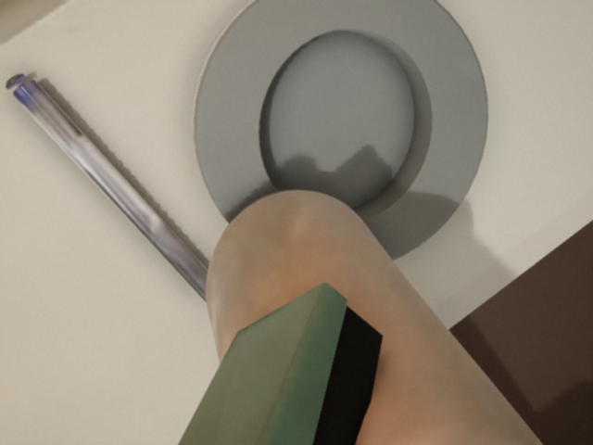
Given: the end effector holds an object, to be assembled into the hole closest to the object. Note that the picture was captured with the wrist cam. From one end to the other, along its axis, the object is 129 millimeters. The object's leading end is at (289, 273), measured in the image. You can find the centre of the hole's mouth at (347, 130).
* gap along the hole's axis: 2.8 mm

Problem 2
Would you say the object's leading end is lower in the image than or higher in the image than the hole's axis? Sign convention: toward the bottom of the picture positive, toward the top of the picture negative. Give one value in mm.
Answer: +43.1
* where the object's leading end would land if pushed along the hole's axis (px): (288, 270)
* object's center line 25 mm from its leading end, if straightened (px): (305, 305)
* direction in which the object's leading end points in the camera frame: [-0.18, -0.26, 0.95]
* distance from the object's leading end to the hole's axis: 46.7 mm
